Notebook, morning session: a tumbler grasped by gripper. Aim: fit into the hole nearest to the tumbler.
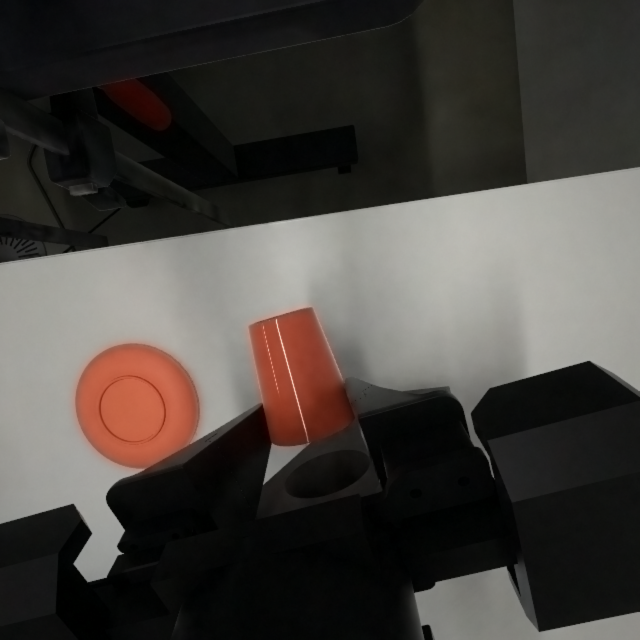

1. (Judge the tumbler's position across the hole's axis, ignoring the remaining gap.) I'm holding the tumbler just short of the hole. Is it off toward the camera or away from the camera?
It's off toward the camera.

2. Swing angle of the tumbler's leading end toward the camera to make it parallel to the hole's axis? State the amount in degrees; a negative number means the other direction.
-1

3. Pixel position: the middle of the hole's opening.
[327, 471]

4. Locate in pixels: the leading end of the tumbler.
[313, 426]

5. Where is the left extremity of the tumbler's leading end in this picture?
[270, 440]

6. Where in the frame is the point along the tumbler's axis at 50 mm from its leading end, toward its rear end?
[282, 322]

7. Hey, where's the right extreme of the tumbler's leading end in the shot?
[355, 412]

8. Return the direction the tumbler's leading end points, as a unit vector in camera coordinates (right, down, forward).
[0.28, 0.96, 0.06]

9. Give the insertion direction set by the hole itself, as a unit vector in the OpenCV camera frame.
[0.29, 0.95, 0.08]

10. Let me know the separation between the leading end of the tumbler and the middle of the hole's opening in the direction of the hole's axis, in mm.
23.7 mm

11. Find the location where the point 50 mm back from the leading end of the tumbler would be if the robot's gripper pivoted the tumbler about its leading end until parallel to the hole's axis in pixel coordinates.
[281, 322]

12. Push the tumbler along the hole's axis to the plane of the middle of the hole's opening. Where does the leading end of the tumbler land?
[328, 473]
